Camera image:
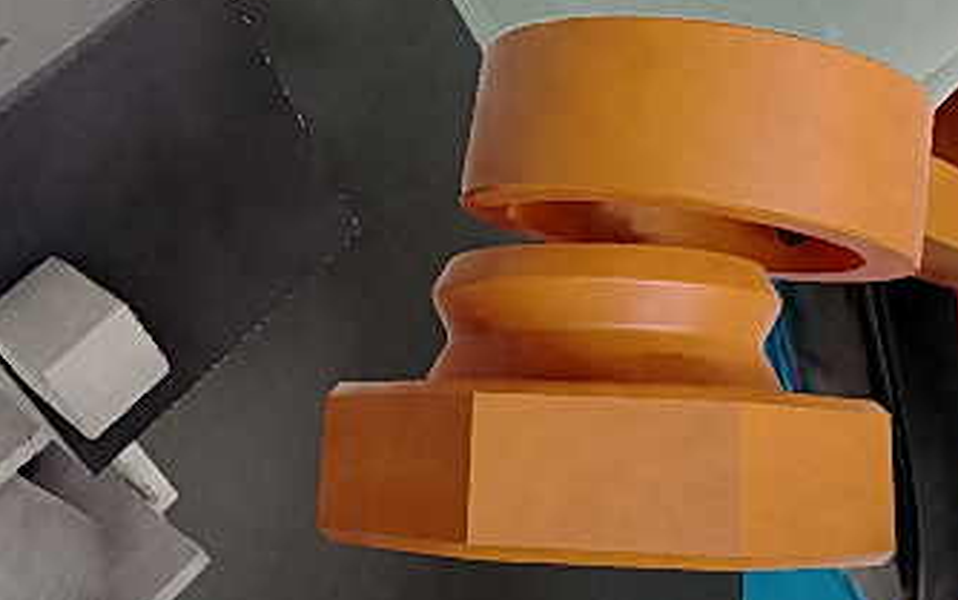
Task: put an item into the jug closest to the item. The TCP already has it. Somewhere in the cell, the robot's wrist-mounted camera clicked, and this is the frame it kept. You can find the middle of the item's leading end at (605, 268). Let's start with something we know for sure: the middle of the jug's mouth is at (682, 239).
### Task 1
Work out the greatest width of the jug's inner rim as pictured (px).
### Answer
365
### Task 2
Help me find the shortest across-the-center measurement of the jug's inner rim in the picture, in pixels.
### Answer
53
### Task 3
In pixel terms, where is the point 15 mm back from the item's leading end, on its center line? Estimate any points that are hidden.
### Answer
(602, 445)
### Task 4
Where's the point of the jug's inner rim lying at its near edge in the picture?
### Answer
(691, 210)
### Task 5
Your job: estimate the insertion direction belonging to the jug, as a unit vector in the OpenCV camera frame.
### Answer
[0.16, -0.96, 0.23]
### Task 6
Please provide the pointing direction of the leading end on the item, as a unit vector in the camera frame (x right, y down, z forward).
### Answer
[0.04, -0.96, 0.27]
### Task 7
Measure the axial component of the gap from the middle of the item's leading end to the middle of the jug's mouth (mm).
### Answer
3.6
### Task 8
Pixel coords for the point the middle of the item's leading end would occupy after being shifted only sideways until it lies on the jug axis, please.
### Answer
(677, 280)
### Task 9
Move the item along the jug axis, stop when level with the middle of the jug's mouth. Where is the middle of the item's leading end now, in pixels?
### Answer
(610, 227)
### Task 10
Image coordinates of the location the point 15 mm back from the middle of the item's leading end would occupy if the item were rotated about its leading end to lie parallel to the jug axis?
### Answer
(580, 443)
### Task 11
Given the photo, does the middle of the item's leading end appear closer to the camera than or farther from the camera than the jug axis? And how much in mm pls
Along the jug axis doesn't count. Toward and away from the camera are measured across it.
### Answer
0.9 mm closer
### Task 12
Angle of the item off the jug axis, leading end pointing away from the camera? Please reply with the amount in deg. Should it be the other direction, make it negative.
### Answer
+1
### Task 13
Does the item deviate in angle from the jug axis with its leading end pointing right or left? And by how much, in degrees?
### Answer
7° left
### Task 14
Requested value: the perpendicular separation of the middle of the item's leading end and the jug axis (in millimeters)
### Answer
6.4
